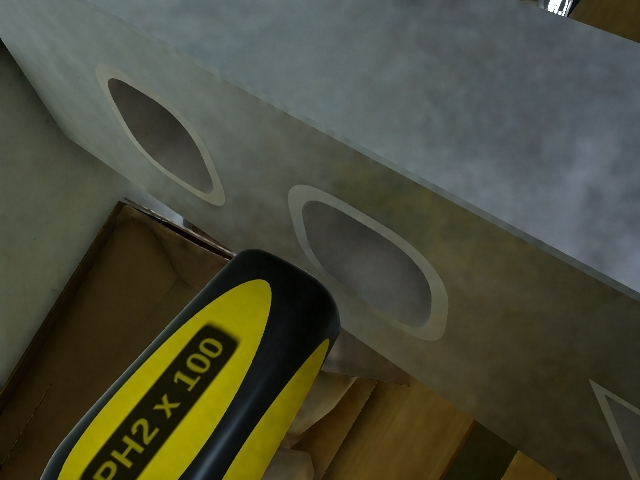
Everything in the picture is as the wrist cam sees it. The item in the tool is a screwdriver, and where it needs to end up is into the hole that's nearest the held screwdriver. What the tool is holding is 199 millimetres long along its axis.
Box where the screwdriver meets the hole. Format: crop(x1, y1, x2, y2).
crop(100, 90, 490, 480)
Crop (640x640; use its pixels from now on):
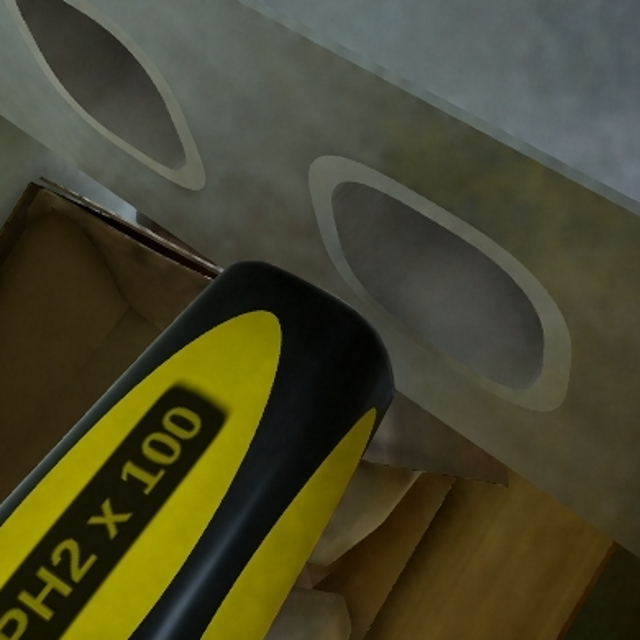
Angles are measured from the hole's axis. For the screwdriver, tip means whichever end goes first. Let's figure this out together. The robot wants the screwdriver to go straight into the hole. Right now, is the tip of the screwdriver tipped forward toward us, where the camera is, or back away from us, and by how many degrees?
Back away from us, 2 degrees.
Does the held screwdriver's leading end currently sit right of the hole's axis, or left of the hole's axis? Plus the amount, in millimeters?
left, 7.1 mm
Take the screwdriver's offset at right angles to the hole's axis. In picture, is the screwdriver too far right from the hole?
No
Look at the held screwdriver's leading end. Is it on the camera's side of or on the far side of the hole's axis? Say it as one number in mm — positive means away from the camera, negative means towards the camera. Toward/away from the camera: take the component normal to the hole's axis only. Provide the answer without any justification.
11.8
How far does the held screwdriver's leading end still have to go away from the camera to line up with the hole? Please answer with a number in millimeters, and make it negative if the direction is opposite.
-11.8
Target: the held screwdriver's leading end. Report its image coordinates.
x=325, y=313
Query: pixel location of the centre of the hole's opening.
x=434, y=289
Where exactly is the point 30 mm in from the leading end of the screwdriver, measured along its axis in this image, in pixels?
x=162, y=539
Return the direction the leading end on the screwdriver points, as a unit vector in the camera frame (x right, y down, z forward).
[0.54, -0.74, 0.40]
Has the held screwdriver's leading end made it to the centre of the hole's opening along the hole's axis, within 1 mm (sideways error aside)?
no
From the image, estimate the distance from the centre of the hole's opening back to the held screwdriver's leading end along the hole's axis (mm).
6.2 mm
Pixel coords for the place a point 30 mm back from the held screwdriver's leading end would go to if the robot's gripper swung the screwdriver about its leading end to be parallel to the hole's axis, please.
x=138, y=521
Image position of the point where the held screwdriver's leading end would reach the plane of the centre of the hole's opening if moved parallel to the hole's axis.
x=360, y=275
